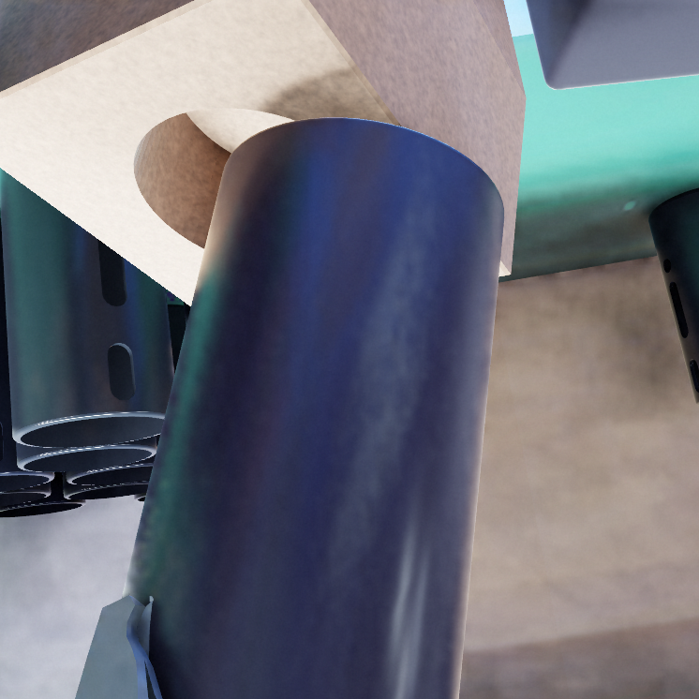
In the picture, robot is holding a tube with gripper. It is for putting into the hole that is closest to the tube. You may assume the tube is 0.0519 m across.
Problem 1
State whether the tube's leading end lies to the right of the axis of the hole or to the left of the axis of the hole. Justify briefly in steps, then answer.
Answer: Leading end at (362, 204), hole at (263, 202)
Gap along the axis ≈ 5.7 mm
Pushed straight in, it lands at (367, 179)
Its miss has a component of 96.4 px to the right
Scale that way ≈ 5.14 px/mm
Offset = 96.4 / 5.14 = 18.8 mm
=> right
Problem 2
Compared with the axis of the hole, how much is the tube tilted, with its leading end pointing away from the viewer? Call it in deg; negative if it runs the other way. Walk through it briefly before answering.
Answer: Leading end at (362, 204)
50 mm back along its center line: (319, 466)
If it were straight, that would be at (314, 458)
The difference has a component of 8.7 px away from the viewer
At about 1.95 px/mm, that's 8.7 / 1.95 = 4.5 mm
Its rear end leans asin(4.5 / 50) = 5° that way, so its leading end points toward the viewer
=> -5
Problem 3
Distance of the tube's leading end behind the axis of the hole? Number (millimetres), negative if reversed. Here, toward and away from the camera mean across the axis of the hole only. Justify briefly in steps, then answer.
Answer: Leading end at (362, 204), hole at (263, 202)
Gap along the axis ≈ 5.7 mm
Pushed straight in, it lands at (367, 179)
Its miss has a component of 46.1 px toward the viewer
Scale that way ≈ 3.08 px/mm
Offset = 46.1 / 3.08 = 15.0 mm
=> -15.0
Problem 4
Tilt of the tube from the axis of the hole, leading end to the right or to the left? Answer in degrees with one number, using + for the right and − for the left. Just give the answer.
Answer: -2
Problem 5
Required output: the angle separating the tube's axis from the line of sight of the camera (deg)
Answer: 59 degrees
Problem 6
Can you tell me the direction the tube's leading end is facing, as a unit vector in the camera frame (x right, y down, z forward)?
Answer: [0.15, -0.93, 0.34]
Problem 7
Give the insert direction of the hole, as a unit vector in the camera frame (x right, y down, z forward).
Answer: [0.16, -0.89, 0.43]
